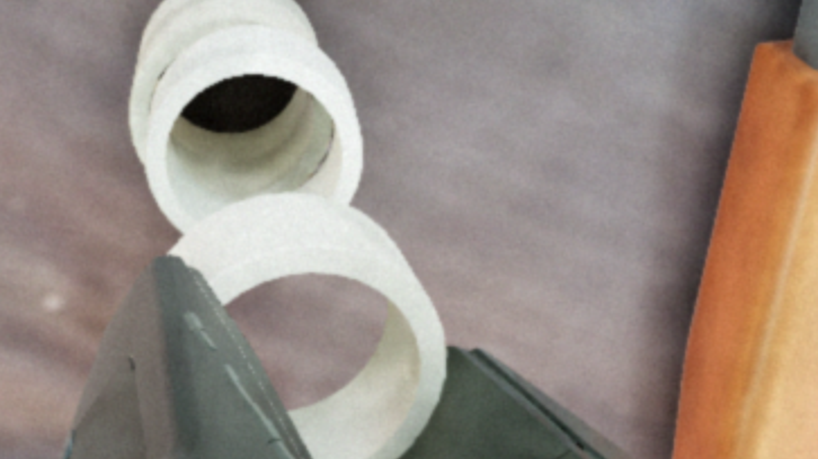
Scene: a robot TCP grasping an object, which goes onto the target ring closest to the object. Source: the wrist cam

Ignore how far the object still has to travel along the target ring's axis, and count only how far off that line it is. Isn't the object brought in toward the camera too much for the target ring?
No
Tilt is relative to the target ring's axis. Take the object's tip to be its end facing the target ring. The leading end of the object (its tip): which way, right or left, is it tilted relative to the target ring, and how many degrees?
Left, 8°
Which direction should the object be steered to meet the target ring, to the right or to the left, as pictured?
It should be steered to the left.
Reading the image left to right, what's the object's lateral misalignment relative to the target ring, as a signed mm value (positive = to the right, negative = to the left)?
+1.2 mm
